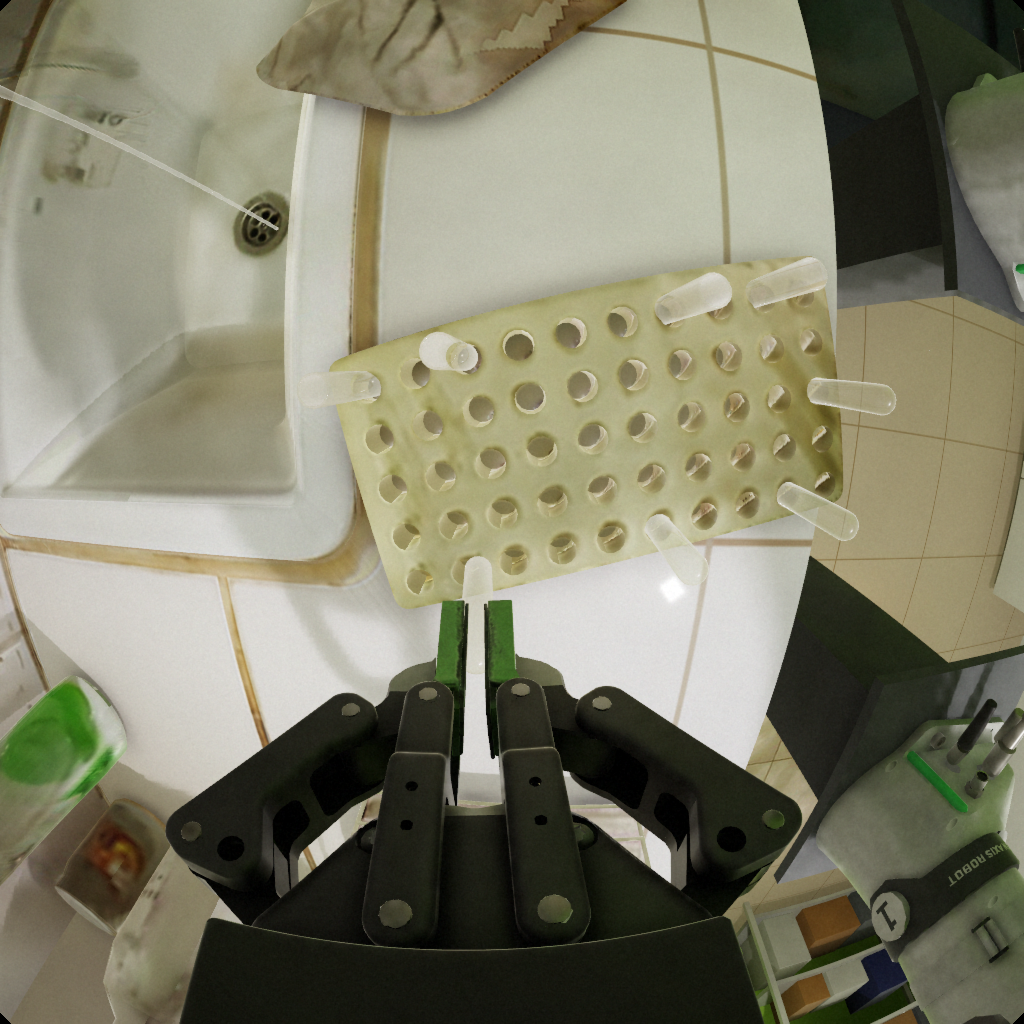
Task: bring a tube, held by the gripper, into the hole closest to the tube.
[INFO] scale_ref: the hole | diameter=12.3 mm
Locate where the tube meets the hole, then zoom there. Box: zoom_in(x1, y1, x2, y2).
zoom_in(420, 520, 530, 630)
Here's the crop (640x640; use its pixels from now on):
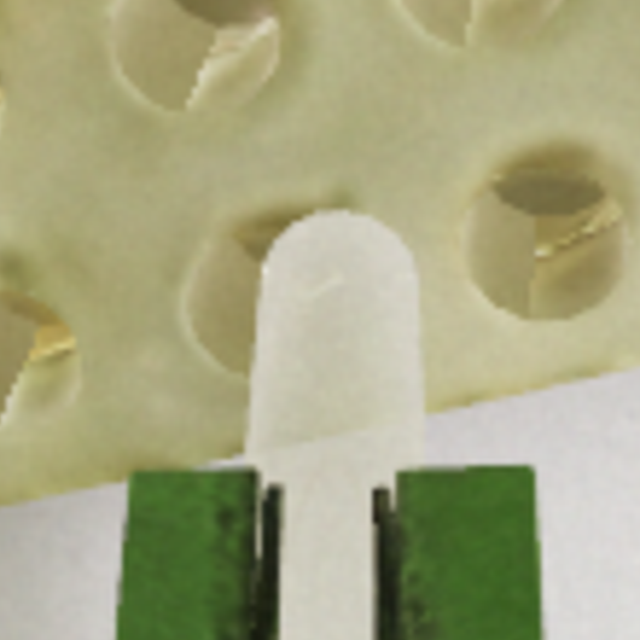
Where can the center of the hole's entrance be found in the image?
[268, 306]
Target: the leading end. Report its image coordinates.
[339, 281]
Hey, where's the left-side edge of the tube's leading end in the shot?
[262, 264]
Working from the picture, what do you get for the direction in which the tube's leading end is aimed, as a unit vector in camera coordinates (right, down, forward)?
[-0.05, -0.29, 0.96]
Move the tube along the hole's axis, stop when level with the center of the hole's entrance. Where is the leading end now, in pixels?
[343, 263]
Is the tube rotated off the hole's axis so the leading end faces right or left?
Left
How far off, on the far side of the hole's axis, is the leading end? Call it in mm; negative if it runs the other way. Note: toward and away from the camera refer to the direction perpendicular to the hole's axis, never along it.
-4.8
